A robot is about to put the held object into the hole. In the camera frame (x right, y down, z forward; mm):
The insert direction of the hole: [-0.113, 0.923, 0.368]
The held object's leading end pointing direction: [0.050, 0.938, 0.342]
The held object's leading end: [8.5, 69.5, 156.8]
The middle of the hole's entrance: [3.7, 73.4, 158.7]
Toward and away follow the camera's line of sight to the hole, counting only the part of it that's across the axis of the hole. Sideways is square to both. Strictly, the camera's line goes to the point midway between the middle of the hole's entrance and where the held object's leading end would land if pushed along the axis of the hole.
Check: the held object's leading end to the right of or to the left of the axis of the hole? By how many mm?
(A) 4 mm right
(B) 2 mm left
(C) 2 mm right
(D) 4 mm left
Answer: A
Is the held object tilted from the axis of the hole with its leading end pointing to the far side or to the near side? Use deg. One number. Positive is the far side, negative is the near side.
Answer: 0
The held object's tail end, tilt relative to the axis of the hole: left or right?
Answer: Left
